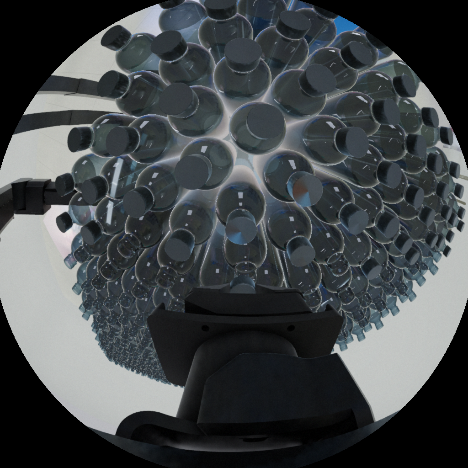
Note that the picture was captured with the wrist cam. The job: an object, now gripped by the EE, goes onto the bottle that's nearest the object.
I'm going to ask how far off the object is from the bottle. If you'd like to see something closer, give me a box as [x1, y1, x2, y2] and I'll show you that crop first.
[190, 240, 290, 340]
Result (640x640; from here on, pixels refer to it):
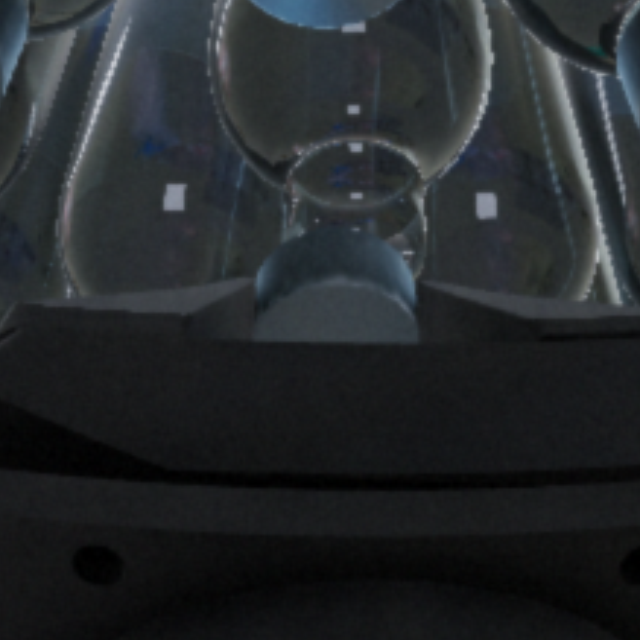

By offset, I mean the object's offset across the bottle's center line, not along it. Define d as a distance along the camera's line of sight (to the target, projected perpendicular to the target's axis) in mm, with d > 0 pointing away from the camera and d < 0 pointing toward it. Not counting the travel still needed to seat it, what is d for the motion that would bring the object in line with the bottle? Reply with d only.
-4

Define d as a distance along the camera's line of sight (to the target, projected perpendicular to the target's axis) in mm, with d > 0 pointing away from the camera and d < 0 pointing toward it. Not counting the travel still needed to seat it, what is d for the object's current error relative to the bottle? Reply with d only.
4

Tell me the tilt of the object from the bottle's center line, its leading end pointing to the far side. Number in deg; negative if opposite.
14

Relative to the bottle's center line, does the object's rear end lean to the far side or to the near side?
near side

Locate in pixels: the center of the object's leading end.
(334, 294)

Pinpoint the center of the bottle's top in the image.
(356, 258)

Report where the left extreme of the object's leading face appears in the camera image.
(254, 296)

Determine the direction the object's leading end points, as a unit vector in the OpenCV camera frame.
[0.03, -0.29, 0.96]

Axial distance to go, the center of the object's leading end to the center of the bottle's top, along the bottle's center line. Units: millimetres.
5 mm

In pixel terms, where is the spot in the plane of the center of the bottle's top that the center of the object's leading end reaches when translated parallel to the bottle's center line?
(334, 274)

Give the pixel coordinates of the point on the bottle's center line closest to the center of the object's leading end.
(356, 279)

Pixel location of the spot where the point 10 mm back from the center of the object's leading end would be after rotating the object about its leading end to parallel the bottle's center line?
(334, 338)
